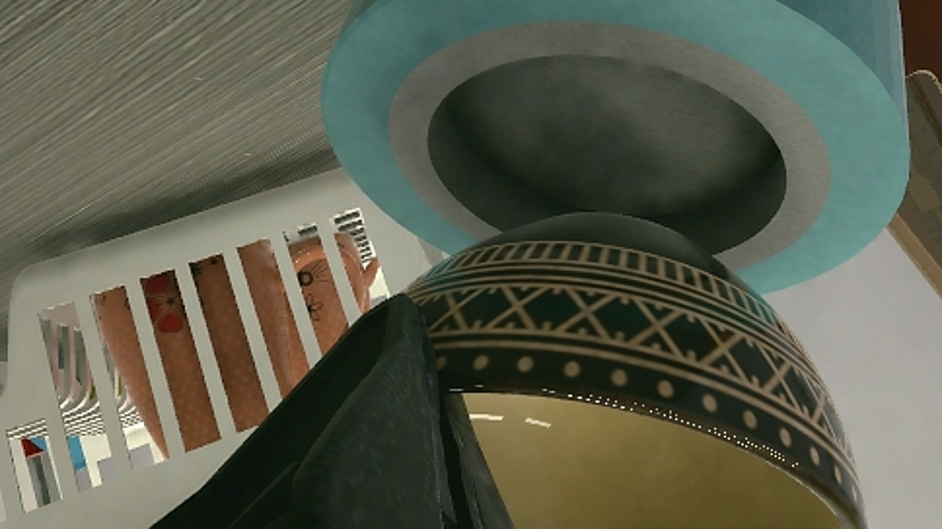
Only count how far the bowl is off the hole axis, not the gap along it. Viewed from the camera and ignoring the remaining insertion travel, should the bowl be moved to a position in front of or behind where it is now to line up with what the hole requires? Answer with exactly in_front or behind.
in_front
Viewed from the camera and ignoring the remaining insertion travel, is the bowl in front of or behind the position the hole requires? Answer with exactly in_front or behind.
behind
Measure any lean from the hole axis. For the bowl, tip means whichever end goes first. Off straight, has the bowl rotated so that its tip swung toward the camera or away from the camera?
Away from the camera
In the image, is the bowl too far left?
No
